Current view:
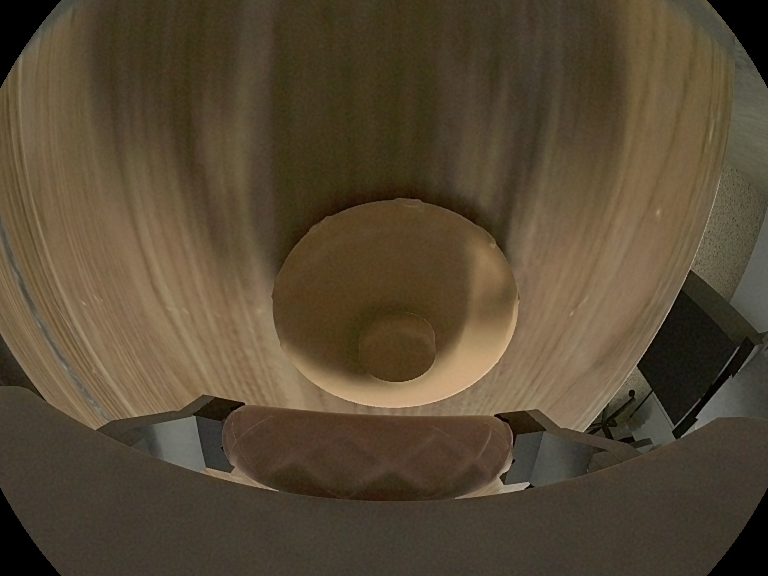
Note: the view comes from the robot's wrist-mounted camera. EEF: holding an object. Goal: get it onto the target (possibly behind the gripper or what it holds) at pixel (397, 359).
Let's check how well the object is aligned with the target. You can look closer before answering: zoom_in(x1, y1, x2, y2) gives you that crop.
zoom_in(250, 210, 610, 570)
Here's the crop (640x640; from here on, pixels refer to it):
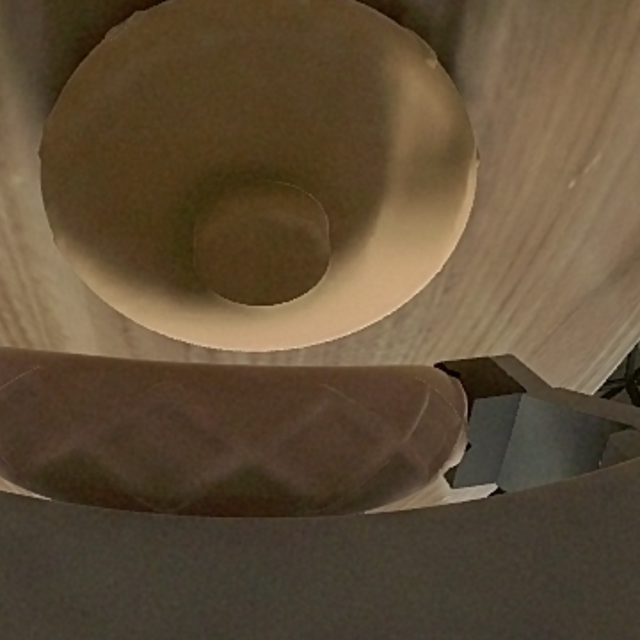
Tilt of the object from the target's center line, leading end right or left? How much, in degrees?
right, 1°
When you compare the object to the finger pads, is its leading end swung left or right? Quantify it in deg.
0°
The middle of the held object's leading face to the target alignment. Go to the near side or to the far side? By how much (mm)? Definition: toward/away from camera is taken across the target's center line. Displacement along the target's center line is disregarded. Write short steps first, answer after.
Leading end at (211, 369), target at (262, 265)
Gap along the axis ≈ 22.9 mm
Pushed straight on, it lands at (217, 265)
Its miss has a component of 0.1 px to the near side
Scale that way ≈ 3.71 px/mm
Offset = 0.1 / 3.71 = 0.0 mm
So: 0.0 mm
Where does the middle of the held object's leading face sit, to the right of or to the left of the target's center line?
left
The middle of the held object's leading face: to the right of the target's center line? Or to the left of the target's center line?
left
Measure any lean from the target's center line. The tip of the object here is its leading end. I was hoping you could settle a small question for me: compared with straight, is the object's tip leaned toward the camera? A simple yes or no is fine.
Yes
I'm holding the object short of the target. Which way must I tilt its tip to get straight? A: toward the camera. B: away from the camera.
B
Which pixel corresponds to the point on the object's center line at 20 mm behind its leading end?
(207, 492)
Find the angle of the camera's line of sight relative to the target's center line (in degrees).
46°
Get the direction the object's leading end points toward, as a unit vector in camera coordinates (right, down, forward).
[0.03, -0.90, 0.44]
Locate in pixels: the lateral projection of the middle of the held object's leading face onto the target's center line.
(265, 369)
